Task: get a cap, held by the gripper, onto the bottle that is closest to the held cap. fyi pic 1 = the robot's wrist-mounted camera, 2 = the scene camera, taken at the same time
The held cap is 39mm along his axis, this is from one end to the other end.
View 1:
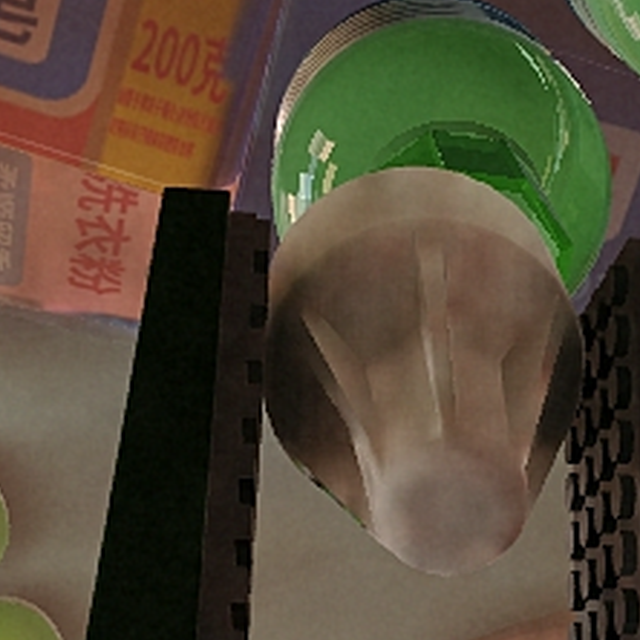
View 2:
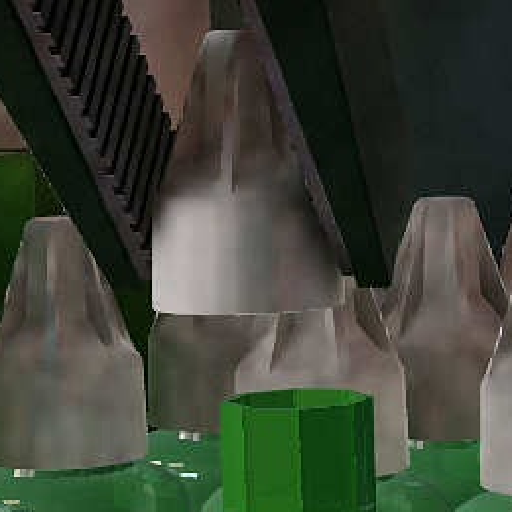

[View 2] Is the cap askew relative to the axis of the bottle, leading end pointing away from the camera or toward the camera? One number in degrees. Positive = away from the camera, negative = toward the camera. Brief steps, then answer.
If it were straight, the cap would be seen about 84° from end-on
It's seen about 85° from end-on
Its back end leans 85 - 84 = 1° away from the camera, so its leading end points toward the camera
Final answer: -1

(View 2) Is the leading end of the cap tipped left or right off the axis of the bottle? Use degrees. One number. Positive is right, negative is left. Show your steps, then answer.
Leading end at (248, 308)
30 mm back along its center line: (241, 94)
If it were straight, that would be at (241, 95)
The difference has a component of 0.5 px right
At about 7.14 px/mm, that's 0.5 / 7.14 = 0.1 mm
Its back end leans asin(0.1 / 30) = 0° that way
Final answer: 0

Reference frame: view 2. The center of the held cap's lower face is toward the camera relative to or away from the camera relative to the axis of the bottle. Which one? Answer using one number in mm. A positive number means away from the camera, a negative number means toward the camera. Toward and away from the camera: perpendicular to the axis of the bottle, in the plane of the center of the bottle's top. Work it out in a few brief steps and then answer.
View 2: leading end at (248, 308), bottle at (296, 398)
View 1: leading end at (411, 311), bottle at (467, 271)
Let g be the gap along the axis, d the offset away from view 2's camera, and s the offset to the right in view 2
s ≈ -6.3 mm
In view 2 it looks 13.0 mm out along the axis: 0.99 g + 0.14 d = 13.0
In view 1 it looks 1.9 mm out along the axis: 0.35 g - 0.93 d + 0.1 s = 1.9
Solving: g = 12.8 mm, d = 2.1 mm
Final answer: 2.1
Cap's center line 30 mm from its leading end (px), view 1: (440, 452)
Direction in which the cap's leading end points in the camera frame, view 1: [-0.06, -0.35, 0.94]
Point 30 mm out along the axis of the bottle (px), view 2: (289, 185)
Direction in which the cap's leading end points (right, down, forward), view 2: [0.03, 1.00, 0.08]
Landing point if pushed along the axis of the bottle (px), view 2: (251, 398)
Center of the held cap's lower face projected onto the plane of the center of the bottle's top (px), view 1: (402, 265)
